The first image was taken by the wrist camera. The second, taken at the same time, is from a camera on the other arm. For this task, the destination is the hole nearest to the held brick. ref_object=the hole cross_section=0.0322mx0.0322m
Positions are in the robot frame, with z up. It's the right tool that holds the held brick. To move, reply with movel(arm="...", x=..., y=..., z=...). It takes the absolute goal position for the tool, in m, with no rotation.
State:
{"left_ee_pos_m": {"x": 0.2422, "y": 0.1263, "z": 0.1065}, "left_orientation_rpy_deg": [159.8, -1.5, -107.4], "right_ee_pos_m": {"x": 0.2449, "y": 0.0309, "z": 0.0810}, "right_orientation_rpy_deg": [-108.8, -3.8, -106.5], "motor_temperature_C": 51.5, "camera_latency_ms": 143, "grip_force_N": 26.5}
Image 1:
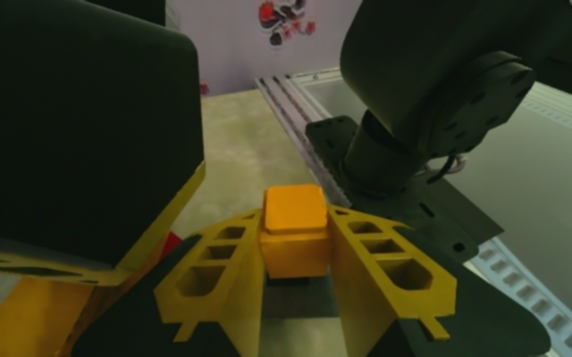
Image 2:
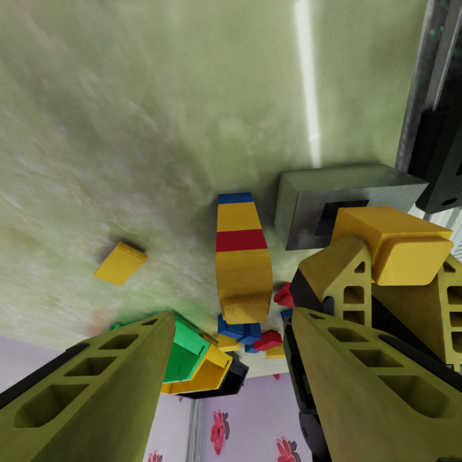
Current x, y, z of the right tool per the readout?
{"x": 0.2449, "y": 0.0309, "z": 0.0810}
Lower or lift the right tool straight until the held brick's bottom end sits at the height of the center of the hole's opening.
movel(arm="right", x=0.2449, y=0.0309, z=0.0677)
